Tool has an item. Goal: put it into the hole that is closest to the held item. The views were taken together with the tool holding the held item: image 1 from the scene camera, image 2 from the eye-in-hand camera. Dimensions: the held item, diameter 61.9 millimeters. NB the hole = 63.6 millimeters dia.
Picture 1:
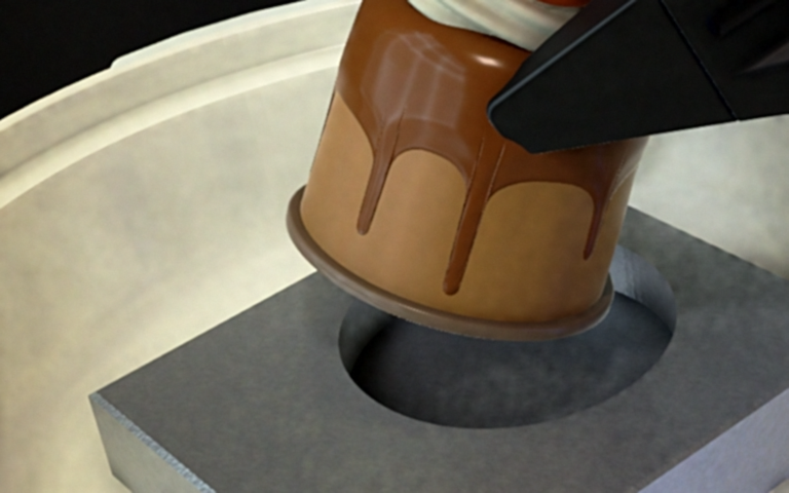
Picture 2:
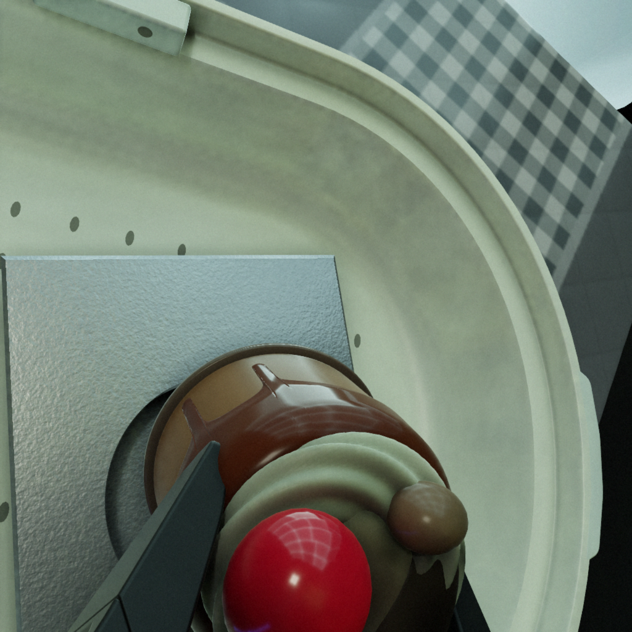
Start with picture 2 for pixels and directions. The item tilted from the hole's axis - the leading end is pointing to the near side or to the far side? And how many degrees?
Far side, 7°
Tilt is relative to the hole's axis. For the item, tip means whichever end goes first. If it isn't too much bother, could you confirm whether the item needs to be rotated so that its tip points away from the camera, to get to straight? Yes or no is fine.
No
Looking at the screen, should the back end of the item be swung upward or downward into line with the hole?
upward
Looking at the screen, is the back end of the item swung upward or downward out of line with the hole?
downward
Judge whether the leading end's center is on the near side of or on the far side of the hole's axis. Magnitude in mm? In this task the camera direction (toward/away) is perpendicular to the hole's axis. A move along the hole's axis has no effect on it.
Far side, 6.7 mm
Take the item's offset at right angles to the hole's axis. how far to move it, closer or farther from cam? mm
closer, 6.7 mm
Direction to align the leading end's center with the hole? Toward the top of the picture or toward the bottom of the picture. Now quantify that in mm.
Down, 6.3 mm
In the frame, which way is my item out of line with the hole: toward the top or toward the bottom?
top
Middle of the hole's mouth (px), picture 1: (505, 320)
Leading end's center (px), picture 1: (447, 259)
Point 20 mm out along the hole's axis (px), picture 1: (492, 231)
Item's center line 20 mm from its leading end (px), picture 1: (475, 162)
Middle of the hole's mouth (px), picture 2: (230, 490)
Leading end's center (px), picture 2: (269, 461)
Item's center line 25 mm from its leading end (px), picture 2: (297, 502)
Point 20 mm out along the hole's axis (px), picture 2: (253, 489)
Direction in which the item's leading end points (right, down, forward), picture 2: [-0.31, -0.13, 0.94]
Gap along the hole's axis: 14.1 mm
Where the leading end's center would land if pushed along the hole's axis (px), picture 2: (252, 464)
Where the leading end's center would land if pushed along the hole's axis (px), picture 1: (457, 320)
